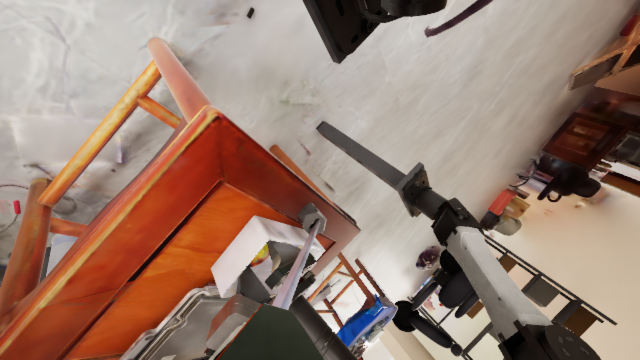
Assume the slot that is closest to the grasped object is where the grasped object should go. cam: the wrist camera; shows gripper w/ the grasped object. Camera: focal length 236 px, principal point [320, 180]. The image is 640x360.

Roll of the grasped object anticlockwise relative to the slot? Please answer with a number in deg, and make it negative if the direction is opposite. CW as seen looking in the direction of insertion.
5

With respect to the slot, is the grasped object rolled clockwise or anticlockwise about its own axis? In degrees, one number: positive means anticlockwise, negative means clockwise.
5

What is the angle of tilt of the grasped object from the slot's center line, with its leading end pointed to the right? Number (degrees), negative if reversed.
-3

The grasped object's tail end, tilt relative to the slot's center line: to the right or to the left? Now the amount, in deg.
3° right

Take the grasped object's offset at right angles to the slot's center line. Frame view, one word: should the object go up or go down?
up

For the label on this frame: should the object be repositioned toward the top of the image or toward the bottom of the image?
Top

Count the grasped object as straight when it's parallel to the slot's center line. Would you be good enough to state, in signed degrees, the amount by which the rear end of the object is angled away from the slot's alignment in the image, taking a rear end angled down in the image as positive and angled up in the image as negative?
+3°

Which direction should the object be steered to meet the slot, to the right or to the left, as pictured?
It should be steered to the left.
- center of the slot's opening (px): [313, 223]
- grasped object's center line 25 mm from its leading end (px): [313, 231]
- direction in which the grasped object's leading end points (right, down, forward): [0.05, 0.06, 1.00]
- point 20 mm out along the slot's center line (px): [311, 225]
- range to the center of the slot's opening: 34.3 cm

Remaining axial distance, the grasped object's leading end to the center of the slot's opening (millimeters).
Hard to tell from nearly end-on: roughly 0 to 16 mm. A side view would help.
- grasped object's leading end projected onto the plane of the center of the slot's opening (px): [315, 228]
